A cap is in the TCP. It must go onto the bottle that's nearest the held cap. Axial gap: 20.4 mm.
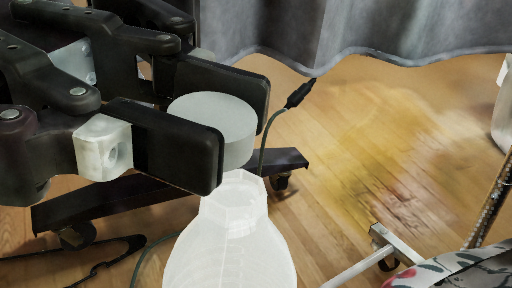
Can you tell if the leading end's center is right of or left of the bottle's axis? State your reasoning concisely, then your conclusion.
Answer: Leading end at [210, 144], bottle at [234, 188]
Gap along the axis ≈ 20.4 mm
Pushed straight on, it lands at [210, 189]
Its miss has a component of 24.5 px left
Scale that way ≈ 2.71 px/mm
Offset = 24.5 / 2.71 = 9.0 mm
Answer: left
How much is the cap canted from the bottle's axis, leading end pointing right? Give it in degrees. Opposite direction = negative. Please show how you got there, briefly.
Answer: Leading end at [210, 144]
10 mm back along its center line: [212, 120]
If it were straight, that would be at [210, 119]
The difference has a component of 2.1 px right
At about 3.06 px/mm, that's 2.1 / 3.06 = 0.7 mm
Its back end leans asin(0.7 / 10) = 4° that way, so its leading end points left
Answer: -4
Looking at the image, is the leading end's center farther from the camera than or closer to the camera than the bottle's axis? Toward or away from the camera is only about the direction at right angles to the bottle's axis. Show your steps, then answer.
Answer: Leading end at [210, 144], bottle at [234, 188]
Gap along the axis ≈ 20.4 mm
Pushed straight on, it lands at [210, 189]
Its miss has a component of 2.0 px closer to the camera
Scale that way ≈ 1.76 px/mm
Offset = 2.0 / 1.76 = 1.1 mm
Answer: closer
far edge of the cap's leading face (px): [212, 119]
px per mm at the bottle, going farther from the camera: 1.8
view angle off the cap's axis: 52°
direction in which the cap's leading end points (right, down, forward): [-0.13, 0.78, 0.61]
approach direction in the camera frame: [-0.06, 0.82, 0.57]
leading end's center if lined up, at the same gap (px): [236, 143]
